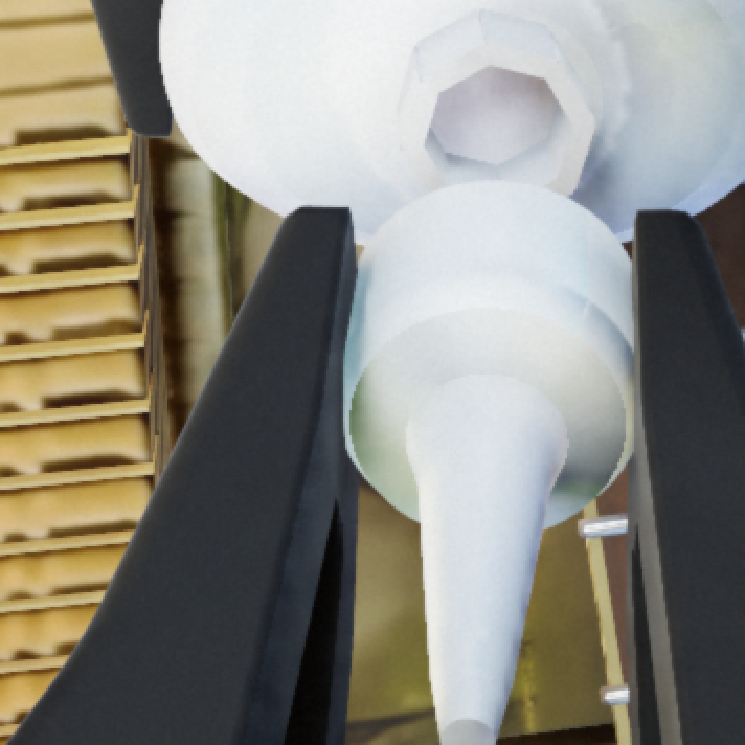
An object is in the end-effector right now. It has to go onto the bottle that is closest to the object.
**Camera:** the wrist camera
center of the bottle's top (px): [499, 135]
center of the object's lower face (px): [495, 308]
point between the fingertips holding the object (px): [494, 268]
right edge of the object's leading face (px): [639, 286]
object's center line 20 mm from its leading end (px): [481, 525]

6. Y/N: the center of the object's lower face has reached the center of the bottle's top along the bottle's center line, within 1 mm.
no
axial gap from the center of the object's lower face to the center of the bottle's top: 1.96 cm
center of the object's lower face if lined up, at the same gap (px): [527, 248]
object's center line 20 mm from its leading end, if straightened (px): [527, 466]

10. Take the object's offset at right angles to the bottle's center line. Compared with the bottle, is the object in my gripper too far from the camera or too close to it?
It's too far from the camera.

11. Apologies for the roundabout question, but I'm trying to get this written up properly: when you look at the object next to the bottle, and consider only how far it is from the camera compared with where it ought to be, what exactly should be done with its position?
Move it closer to the camera

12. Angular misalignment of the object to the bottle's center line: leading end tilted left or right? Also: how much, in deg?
8 deg right

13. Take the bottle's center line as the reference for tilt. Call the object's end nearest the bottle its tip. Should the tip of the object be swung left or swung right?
It should be swung left.

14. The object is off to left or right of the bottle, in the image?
Left

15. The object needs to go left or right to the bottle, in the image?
Right

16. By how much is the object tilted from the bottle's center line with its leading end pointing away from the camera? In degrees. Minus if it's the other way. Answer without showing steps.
-8
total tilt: 11 deg
